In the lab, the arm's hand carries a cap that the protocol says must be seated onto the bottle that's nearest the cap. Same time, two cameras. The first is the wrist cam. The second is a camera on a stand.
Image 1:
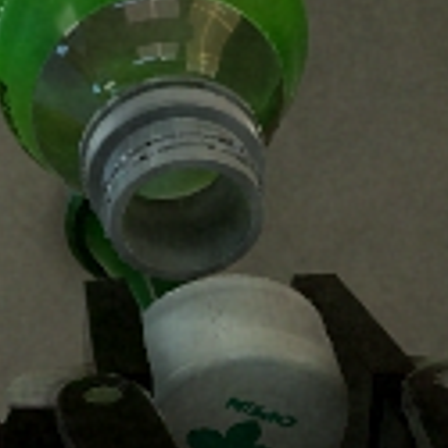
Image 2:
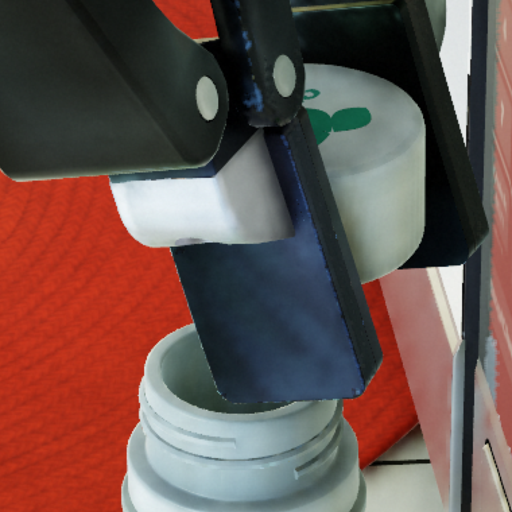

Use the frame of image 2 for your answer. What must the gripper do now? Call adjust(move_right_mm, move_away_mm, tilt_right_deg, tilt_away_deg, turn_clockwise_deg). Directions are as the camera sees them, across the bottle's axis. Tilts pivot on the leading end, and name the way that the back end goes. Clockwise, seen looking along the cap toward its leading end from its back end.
adjust(-8.6, 0.6, 0, 0, 0)
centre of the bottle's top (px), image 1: (186, 222)
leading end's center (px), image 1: (223, 346)
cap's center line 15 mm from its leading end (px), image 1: (241, 420)
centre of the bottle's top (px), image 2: (240, 367)
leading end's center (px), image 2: (307, 233)
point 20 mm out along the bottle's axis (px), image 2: (239, 238)
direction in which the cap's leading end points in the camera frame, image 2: [0.04, 0.84, 0.55]
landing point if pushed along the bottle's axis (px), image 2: (306, 370)
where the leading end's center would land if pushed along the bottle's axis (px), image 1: (202, 260)
